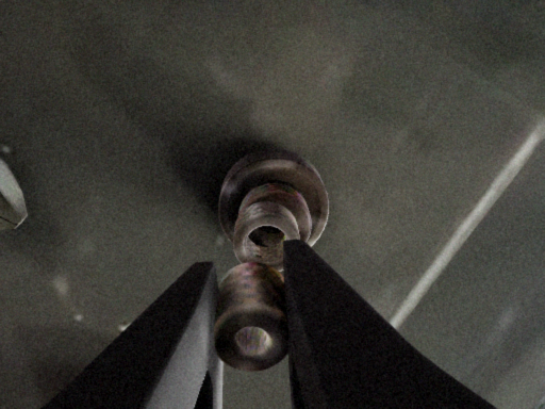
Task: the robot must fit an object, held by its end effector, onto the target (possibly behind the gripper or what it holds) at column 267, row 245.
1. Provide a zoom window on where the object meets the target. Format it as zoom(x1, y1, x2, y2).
zoom(140, 60, 440, 360)
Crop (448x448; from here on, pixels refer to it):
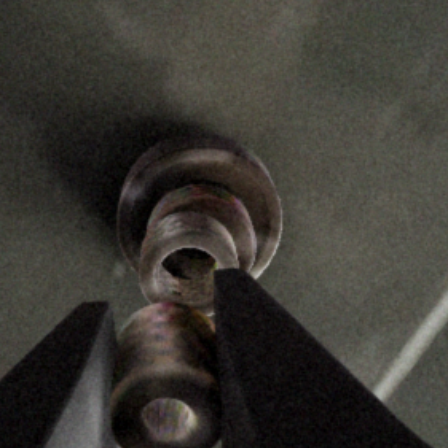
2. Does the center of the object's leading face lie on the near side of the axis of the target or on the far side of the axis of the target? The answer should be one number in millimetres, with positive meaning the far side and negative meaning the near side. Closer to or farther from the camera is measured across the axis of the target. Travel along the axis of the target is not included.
-8
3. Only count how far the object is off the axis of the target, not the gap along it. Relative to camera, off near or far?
Near
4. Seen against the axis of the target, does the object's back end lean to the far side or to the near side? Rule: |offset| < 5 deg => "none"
none
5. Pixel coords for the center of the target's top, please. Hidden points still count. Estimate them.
x=189, y=277
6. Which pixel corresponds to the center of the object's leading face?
x=168, y=344
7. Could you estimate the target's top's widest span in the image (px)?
102 px
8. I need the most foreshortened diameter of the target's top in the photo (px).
90 px
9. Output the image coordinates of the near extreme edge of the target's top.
x=188, y=230
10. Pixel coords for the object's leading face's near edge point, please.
x=167, y=298
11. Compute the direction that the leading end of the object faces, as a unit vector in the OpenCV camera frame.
[-0.03, -0.39, 0.92]
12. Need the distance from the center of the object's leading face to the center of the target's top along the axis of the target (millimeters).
30 mm
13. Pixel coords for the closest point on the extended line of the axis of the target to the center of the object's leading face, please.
x=196, y=401
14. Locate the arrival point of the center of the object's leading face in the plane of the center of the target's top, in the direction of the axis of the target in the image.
x=169, y=233
